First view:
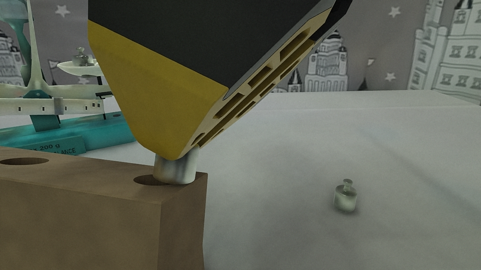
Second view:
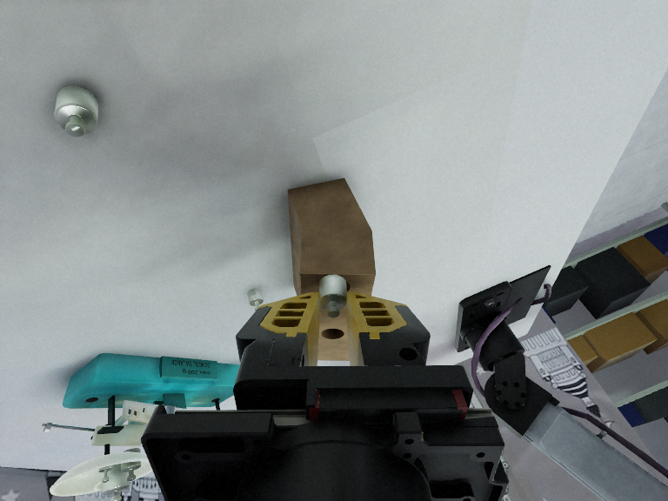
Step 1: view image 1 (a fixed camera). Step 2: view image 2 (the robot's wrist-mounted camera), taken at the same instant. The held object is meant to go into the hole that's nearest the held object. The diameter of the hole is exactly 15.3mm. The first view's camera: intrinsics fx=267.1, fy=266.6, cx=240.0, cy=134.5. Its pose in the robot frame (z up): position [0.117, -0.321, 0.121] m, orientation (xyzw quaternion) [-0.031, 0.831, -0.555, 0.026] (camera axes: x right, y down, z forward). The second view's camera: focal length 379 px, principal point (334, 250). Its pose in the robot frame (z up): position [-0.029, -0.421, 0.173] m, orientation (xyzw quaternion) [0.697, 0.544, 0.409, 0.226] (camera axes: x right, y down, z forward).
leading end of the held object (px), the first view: (173, 178)
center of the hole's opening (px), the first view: (156, 179)
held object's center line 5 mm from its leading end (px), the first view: (175, 164)
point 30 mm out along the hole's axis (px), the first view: (162, 93)
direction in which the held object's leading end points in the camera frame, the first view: [-0.16, 0.98, 0.10]
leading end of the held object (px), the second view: (332, 282)
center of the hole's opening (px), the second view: (336, 287)
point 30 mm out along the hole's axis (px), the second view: (336, 337)
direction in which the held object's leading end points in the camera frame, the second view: [-0.02, -0.72, 0.69]
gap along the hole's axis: 1 mm
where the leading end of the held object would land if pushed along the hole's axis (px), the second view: (332, 281)
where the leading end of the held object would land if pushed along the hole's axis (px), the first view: (173, 180)

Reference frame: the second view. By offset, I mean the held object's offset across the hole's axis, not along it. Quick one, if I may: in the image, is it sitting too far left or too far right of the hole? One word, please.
left

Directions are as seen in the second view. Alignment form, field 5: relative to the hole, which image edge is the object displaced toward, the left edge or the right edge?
Left edge

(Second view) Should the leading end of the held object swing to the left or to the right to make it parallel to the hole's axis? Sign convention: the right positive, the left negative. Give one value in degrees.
1

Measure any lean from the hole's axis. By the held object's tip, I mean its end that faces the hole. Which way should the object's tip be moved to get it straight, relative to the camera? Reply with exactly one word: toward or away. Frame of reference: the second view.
toward

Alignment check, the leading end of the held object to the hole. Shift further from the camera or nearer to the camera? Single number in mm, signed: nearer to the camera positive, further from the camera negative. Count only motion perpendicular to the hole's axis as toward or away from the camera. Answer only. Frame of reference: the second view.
-6

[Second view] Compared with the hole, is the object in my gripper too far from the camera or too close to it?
It's too close to the camera.
